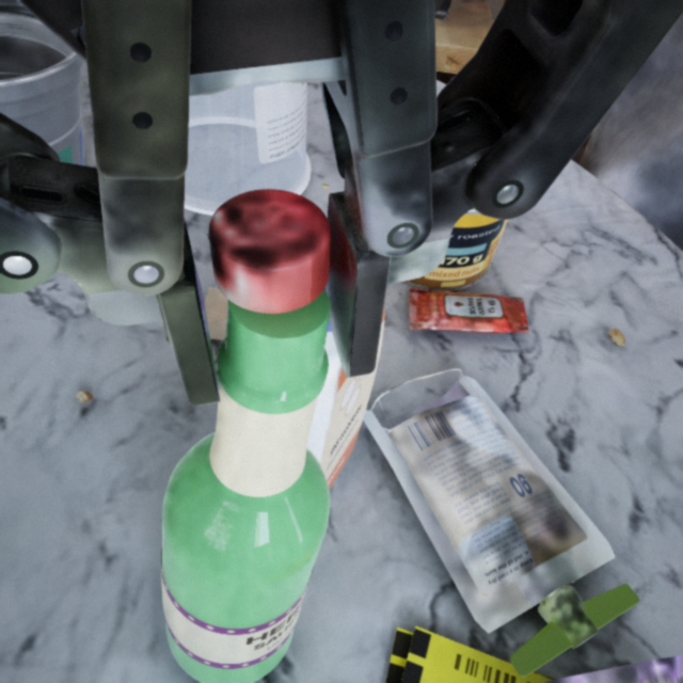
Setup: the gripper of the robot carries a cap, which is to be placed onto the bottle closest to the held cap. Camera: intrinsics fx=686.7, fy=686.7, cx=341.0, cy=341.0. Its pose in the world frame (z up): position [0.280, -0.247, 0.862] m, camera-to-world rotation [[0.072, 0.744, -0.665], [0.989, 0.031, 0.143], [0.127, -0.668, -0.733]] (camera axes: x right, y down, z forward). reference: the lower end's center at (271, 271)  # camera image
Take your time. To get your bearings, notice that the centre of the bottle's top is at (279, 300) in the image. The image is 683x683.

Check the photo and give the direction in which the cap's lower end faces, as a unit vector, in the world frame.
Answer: [-0.04, 0.06, -1.00]
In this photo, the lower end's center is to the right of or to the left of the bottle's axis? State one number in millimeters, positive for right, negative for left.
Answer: -2.2
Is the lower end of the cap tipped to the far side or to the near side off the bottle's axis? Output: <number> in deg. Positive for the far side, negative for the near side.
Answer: +3
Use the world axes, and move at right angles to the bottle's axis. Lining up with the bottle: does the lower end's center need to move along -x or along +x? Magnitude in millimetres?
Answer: +x, 7.7 mm
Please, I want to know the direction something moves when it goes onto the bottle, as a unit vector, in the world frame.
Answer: [0.00, 0.00, -1.00]
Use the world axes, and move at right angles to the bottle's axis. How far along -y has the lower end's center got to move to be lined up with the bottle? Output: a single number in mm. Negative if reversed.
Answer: -1.7
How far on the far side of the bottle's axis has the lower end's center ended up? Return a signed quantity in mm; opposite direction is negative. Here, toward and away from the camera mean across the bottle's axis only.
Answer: +7.6
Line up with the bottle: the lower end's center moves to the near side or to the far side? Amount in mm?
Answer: Near side, 7.6 mm
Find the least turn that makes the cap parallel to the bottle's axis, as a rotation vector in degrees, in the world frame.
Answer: [-4, -2, 0]
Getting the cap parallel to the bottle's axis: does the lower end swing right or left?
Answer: Left
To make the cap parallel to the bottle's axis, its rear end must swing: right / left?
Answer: Right
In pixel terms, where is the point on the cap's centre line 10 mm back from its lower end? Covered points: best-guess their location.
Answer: (271, 236)
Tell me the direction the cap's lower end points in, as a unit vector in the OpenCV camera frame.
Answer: [-0.07, 0.64, 0.77]
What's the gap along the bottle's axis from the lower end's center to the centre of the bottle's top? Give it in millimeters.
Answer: 1.1 mm
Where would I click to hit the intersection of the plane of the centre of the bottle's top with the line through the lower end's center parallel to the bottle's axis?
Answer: (271, 275)
